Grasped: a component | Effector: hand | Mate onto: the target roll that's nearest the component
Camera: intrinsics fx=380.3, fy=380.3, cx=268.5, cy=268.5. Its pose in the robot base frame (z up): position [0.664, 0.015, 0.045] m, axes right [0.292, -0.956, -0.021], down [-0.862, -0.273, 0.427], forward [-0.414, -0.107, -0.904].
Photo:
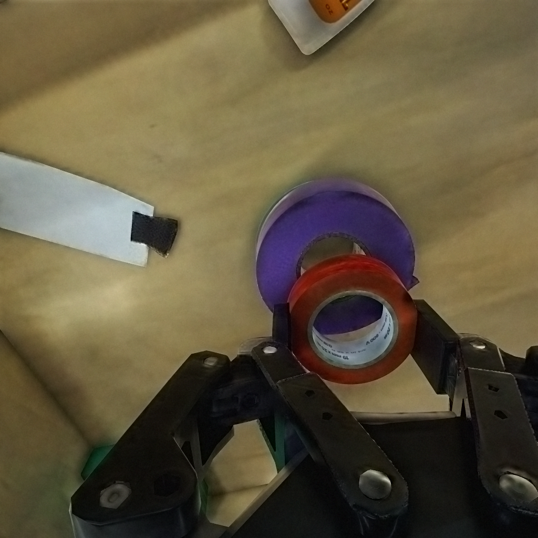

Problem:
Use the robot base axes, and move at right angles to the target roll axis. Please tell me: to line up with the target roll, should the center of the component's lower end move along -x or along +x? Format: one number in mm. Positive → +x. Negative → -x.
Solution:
+13.0

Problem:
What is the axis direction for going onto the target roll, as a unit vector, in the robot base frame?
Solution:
[0.00, 0.00, -1.00]

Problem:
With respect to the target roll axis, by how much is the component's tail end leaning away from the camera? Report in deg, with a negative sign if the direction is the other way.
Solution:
-6

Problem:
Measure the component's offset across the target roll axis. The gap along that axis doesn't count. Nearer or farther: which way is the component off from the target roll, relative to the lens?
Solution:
Farther

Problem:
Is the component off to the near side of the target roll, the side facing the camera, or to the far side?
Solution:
far

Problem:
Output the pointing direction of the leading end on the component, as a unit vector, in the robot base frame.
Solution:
[-0.10, -0.04, -0.99]
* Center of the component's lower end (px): [345, 309]
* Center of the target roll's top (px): [334, 270]
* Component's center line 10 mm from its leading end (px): [349, 319]
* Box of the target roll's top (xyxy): [255, 190, 415, 335]
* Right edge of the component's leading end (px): [404, 291]
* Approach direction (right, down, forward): [0.02, -0.43, 0.90]
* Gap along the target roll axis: 9.0 mm
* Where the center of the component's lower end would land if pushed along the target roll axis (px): [342, 299]
